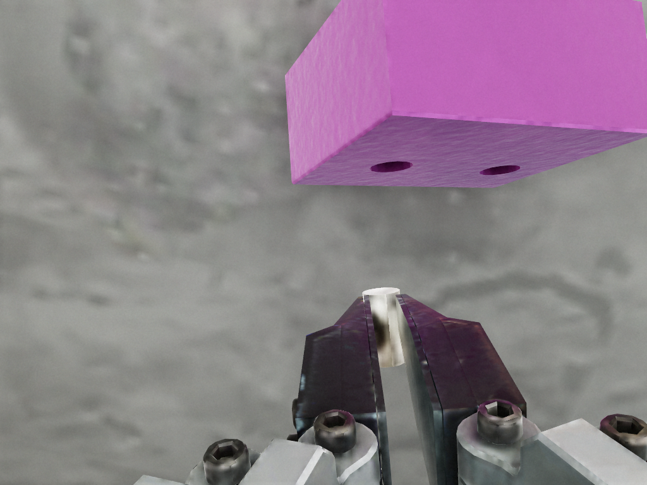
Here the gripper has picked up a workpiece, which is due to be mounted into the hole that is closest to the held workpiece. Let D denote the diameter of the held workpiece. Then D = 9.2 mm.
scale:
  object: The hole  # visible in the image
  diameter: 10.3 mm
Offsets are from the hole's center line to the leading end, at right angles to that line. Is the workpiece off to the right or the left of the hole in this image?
The left

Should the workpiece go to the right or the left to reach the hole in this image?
The right

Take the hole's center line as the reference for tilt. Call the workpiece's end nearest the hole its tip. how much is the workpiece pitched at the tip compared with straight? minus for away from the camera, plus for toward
+11°

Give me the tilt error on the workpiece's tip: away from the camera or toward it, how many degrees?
Toward the camera, 11°

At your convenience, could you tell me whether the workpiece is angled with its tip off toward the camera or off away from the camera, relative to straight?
Toward

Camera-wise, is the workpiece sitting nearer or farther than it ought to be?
farther
